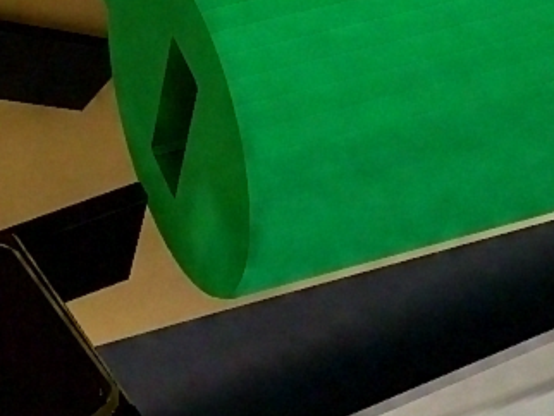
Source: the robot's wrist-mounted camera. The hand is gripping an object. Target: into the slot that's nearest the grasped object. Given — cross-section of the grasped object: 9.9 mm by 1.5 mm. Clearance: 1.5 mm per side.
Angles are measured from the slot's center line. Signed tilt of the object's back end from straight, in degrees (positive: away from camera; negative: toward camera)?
-3°
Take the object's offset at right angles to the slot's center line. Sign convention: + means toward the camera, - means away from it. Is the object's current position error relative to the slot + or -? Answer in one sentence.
The error is +.
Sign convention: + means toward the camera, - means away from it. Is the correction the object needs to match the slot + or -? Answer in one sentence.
The correction is -.
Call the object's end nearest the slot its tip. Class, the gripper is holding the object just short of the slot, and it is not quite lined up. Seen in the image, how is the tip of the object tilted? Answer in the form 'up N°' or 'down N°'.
up 5°
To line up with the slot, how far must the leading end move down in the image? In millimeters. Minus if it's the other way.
-6
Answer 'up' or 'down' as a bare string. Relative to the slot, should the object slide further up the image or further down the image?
up
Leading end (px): (134, 231)
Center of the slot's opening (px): (173, 119)
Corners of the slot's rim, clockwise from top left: (172, 34), (198, 86), (174, 200), (150, 149)
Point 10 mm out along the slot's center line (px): (32, 153)
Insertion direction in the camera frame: [0.95, -0.20, 0.24]
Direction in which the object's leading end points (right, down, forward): [0.91, -0.27, 0.31]
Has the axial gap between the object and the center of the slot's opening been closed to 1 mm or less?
No
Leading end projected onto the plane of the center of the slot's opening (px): (213, 210)
